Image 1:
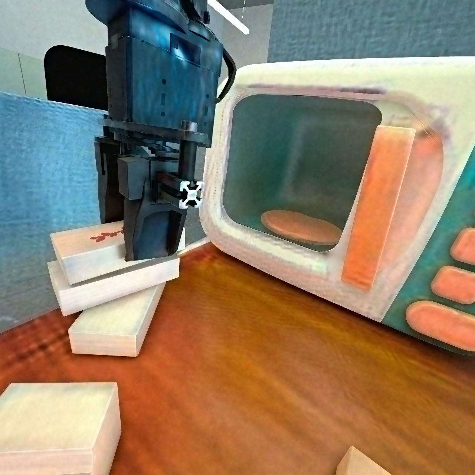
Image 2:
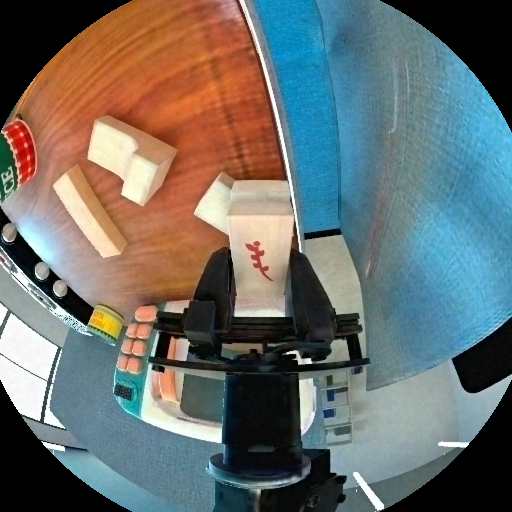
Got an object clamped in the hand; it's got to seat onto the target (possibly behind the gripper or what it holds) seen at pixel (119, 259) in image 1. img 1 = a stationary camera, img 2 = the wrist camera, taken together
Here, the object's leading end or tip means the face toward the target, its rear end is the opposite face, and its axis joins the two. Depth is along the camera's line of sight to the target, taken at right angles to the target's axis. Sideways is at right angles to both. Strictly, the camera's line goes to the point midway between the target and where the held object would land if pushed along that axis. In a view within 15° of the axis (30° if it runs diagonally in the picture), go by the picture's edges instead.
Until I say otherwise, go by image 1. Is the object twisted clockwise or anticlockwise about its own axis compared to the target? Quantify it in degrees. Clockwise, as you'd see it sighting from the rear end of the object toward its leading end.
0°
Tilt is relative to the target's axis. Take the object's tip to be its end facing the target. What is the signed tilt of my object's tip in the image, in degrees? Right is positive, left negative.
4°
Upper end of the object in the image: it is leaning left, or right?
left
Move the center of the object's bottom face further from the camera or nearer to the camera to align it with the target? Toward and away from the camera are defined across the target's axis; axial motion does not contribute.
Nearer
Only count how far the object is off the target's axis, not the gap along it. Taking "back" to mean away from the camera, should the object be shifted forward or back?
forward
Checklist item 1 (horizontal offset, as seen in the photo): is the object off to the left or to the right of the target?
Right
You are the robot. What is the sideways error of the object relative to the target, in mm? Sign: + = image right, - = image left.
+3.8 mm
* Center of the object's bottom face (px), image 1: (126,253)
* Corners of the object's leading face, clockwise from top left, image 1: (56,257), (163,232), (185,249), (68,285)
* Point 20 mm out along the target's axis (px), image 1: (117,227)
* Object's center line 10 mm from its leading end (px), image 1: (124,237)
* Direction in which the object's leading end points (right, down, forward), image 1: [-0.09, 0.90, 0.43]
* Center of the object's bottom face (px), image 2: (260,248)
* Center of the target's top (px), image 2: (260,239)
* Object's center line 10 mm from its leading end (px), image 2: (260,260)
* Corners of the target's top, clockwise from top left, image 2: (229,192), (291,192), (282,273), (239,272)
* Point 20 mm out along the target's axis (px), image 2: (260,265)
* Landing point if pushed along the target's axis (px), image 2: (260,244)
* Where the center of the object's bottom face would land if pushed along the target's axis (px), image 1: (126,257)
